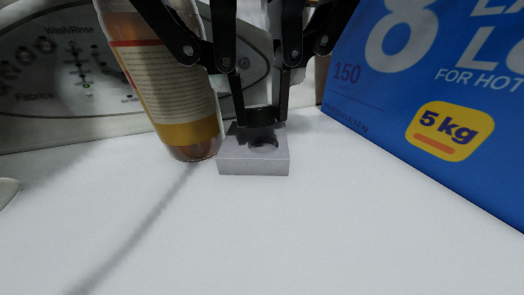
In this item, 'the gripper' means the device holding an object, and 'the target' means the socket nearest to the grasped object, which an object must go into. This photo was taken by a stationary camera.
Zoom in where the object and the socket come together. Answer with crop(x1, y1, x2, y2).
crop(210, 80, 310, 180)
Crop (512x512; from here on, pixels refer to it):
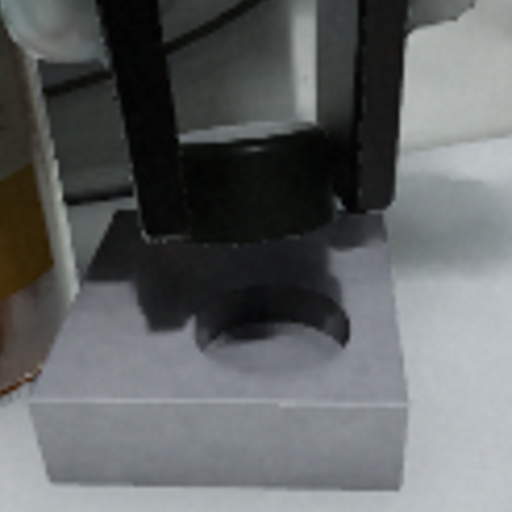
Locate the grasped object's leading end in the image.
(253, 224)
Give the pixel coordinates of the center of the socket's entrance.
(272, 326)
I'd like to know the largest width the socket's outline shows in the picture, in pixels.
158
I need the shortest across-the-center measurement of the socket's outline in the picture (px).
91
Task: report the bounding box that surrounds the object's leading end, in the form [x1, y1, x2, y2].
[169, 205, 337, 246]
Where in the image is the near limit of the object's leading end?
(251, 244)
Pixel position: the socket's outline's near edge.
(274, 375)
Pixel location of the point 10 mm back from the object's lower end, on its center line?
(247, 164)
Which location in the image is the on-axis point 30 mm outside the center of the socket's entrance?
(267, 178)
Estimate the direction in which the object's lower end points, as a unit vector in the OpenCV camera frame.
[0.10, 0.93, 0.35]
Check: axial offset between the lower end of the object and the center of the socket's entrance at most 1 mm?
no
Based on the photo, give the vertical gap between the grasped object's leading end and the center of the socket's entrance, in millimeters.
22.1
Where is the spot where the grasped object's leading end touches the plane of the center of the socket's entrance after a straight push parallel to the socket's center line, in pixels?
(258, 330)
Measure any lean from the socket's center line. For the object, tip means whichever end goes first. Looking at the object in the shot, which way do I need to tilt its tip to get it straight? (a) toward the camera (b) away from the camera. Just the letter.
b
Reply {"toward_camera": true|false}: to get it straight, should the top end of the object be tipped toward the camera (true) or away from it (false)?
{"toward_camera": true}
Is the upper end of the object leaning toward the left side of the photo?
Yes
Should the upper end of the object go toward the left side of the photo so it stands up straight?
No
